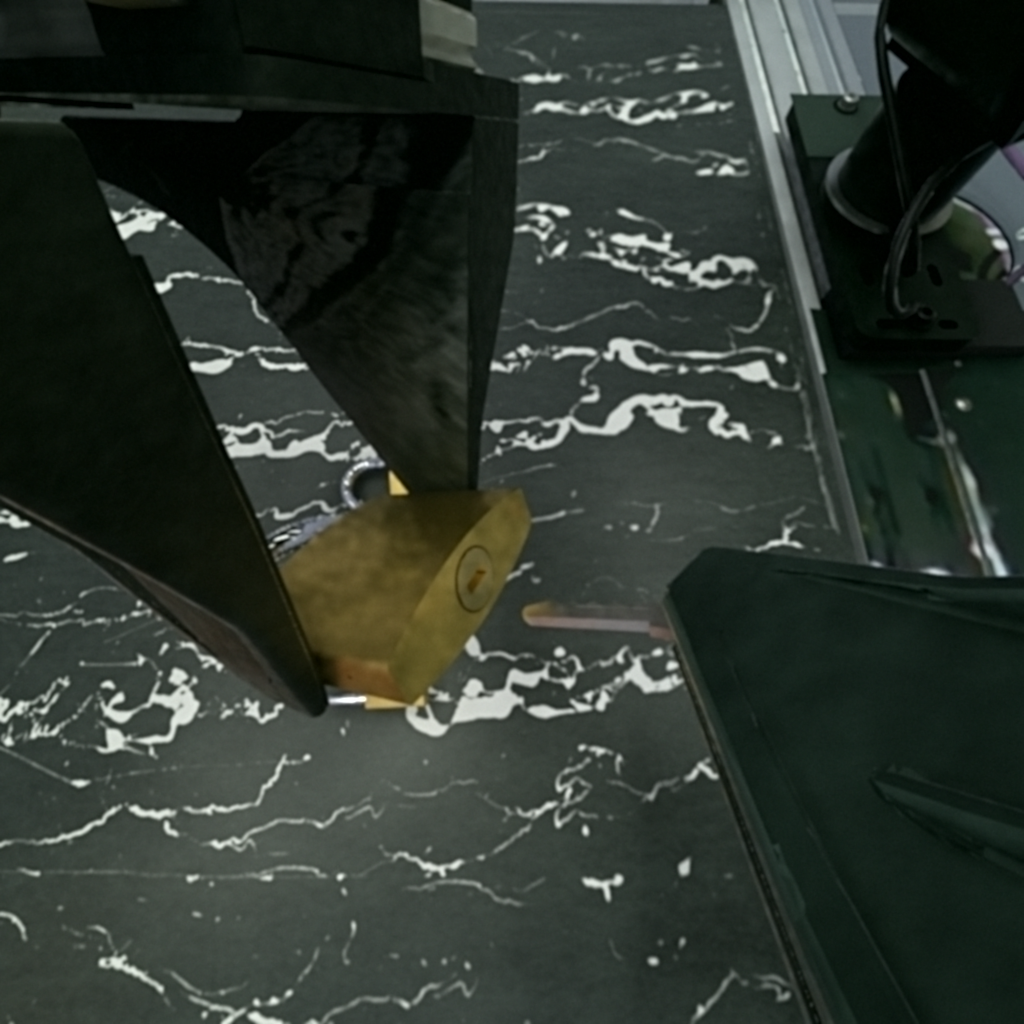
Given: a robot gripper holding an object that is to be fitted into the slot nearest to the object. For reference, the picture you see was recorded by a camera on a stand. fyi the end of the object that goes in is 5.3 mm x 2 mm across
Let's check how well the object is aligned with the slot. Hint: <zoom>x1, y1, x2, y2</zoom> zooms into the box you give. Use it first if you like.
<zoom>400, 420, 720, 740</zoom>
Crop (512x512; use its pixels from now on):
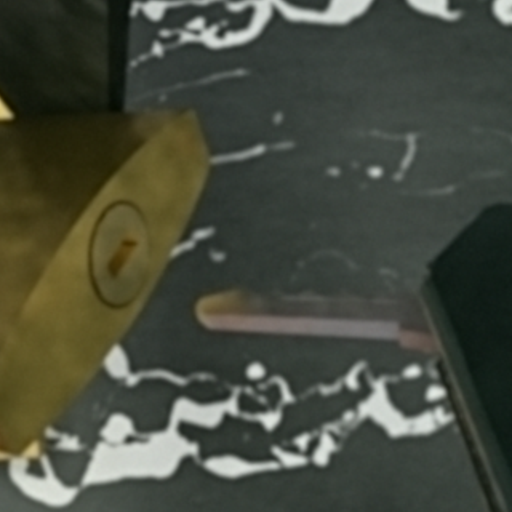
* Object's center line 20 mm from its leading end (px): [397, 318]
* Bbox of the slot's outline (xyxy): [105, 227, 138, 281]
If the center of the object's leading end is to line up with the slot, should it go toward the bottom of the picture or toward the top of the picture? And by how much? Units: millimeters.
Up, 5.2 mm
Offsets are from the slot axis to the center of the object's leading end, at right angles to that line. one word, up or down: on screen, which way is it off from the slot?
down
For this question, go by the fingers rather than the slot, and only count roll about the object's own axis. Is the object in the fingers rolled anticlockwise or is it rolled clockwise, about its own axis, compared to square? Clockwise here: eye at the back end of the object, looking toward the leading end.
Clockwise
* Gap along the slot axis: 10.4 mm
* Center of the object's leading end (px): [199, 310]
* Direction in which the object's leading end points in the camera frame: [-0.88, 0.06, 0.47]
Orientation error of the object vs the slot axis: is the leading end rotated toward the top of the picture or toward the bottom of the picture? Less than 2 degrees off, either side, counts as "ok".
Down
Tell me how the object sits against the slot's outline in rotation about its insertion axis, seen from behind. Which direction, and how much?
Clockwise, 11 degrees
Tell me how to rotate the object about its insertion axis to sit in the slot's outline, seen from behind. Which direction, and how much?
Counterclockwise, 11 degrees
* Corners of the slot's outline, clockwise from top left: [131, 227], [138, 243], [113, 281], [105, 265]
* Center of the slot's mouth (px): [122, 254]
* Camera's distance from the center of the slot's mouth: 8.8 cm
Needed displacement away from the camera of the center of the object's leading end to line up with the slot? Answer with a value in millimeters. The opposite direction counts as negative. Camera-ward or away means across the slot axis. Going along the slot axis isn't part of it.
0.7
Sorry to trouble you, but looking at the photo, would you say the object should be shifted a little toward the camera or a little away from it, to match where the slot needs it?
away
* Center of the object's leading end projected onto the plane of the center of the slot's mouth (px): [114, 302]
